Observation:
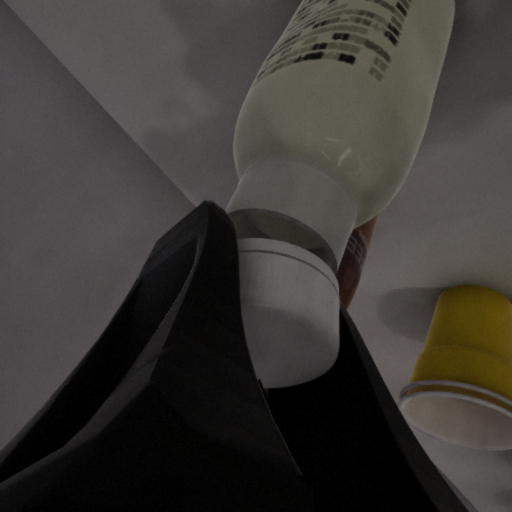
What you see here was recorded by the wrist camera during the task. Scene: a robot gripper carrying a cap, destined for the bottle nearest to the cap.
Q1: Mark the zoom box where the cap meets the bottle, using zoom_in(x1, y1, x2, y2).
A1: zoom_in(90, 130, 380, 420)
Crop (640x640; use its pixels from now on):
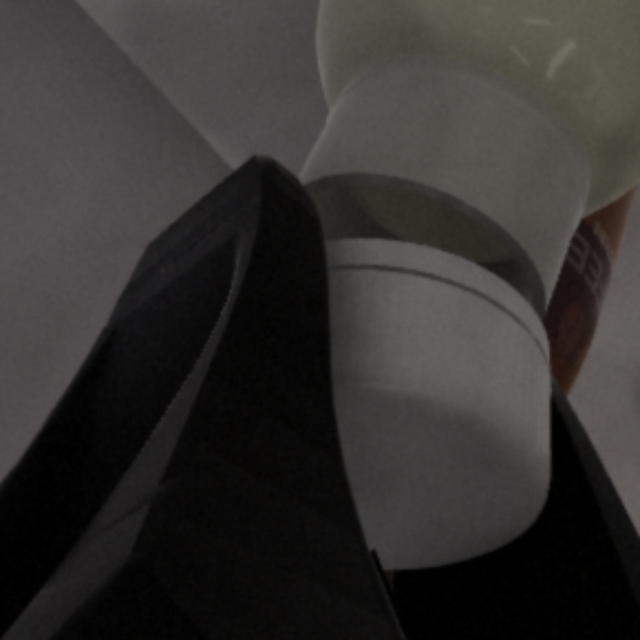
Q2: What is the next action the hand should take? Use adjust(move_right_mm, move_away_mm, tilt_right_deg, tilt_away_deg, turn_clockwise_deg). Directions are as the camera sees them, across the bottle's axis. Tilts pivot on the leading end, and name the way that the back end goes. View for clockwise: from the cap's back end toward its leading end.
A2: adjust(-0.5, -2.3, -14, 9, 0)
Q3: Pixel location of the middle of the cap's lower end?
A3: (377, 355)
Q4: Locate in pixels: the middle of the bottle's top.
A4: (407, 273)
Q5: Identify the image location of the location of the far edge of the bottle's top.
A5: (379, 340)
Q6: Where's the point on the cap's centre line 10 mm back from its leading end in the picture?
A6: (369, 429)
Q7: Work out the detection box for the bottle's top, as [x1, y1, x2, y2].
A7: [277, 172, 546, 359]
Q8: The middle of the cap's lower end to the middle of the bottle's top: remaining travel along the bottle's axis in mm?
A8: 10.6 mm
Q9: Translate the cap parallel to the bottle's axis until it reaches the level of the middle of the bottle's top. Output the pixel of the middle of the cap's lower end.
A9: (407, 285)
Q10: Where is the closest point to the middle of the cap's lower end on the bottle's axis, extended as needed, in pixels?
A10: (377, 344)
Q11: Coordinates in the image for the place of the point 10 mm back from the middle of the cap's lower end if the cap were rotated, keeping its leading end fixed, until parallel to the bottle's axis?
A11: (345, 429)
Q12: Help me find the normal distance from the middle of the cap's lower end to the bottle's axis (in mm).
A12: 2.4
